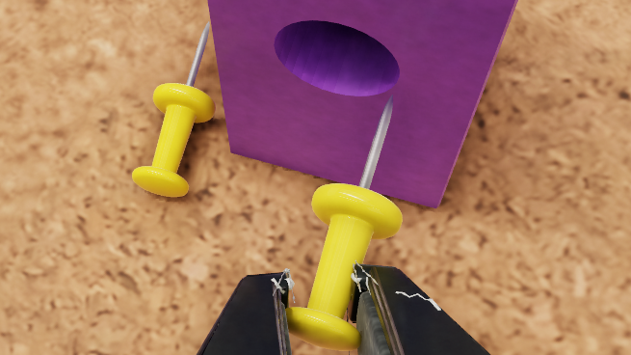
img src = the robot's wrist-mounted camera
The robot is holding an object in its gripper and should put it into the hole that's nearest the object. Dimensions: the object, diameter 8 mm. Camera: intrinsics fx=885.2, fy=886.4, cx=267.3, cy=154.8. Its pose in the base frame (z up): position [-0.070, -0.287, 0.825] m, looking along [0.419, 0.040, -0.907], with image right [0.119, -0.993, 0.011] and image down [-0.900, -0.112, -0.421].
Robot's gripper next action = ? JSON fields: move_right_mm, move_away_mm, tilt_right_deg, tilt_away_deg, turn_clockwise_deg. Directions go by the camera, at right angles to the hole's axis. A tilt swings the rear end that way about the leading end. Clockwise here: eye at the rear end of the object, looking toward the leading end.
{"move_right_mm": -6.0, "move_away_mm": 2.1, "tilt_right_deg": 1, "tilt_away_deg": -1, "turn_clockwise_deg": 0}
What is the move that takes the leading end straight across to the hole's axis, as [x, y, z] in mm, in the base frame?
[1.1, 6.0, -1.8]
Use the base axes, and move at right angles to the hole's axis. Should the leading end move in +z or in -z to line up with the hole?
-z
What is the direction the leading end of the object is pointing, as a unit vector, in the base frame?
[0.98, -0.20, 0.01]
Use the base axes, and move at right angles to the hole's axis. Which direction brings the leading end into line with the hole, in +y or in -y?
+y
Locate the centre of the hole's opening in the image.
(335, 60)
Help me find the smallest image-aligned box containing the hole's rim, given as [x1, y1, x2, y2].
[273, 20, 399, 96]
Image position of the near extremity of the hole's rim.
(344, 25)
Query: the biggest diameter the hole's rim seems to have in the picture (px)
130 px
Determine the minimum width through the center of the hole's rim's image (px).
68 px
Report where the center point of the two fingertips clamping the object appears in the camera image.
(318, 290)
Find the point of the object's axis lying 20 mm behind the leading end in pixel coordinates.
(330, 297)
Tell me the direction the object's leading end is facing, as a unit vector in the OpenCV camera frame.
[0.31, -0.86, 0.39]
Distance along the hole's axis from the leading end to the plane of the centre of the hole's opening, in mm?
3.0 mm
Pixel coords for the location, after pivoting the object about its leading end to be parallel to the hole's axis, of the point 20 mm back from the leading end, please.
(334, 297)
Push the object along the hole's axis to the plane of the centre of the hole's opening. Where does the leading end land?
(400, 67)
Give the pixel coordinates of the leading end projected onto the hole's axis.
(327, 86)
